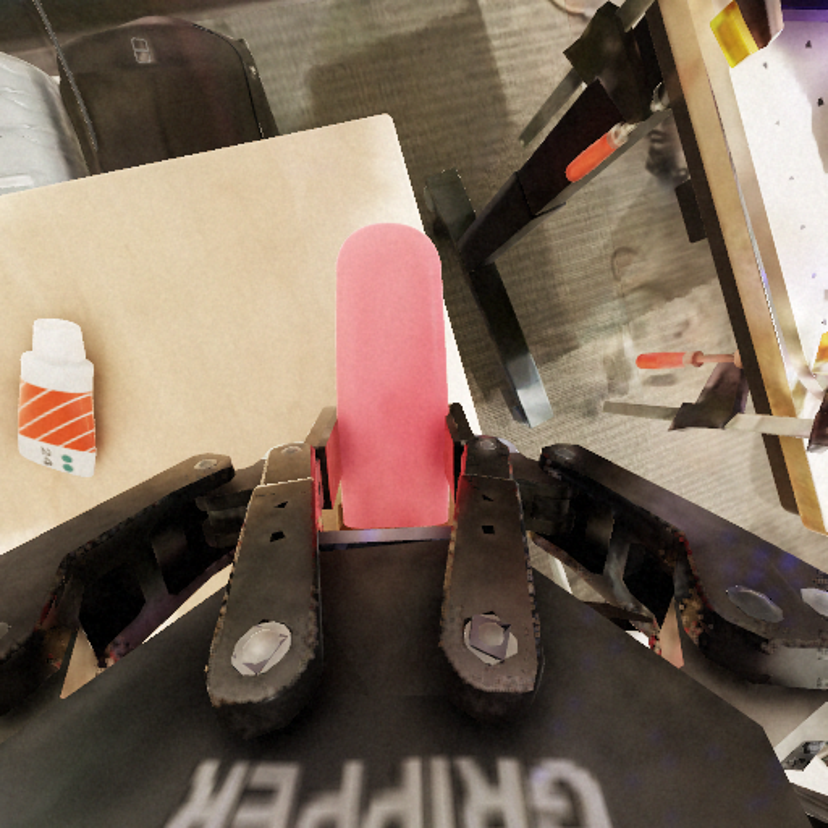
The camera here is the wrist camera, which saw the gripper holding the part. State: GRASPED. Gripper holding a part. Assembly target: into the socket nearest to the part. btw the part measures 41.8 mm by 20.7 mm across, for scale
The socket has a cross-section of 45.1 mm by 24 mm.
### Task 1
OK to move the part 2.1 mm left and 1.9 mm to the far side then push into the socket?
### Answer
No. Roll the part 8° counterclockwise, as seen from its back end. Then make that move, and guide it straight in.
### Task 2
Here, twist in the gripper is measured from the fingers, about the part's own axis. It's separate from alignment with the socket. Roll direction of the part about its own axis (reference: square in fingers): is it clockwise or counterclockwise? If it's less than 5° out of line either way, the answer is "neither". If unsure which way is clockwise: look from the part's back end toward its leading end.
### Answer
neither
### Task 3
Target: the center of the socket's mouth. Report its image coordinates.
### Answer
(391, 511)
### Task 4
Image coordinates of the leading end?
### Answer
(396, 511)
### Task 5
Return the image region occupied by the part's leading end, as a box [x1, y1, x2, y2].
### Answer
[341, 495, 450, 529]
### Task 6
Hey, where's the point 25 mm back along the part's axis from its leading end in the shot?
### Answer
(394, 457)
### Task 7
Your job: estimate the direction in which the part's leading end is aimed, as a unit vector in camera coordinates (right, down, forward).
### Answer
[0.01, 0.94, 0.34]
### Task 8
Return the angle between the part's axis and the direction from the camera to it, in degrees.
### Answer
54
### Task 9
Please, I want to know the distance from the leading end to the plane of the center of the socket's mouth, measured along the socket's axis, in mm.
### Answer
1.3
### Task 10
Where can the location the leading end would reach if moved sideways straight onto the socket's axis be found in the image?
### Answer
(391, 508)
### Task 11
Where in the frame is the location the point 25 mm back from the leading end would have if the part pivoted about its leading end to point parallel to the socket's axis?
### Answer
(395, 458)
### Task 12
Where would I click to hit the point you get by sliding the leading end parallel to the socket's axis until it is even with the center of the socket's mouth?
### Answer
(396, 514)
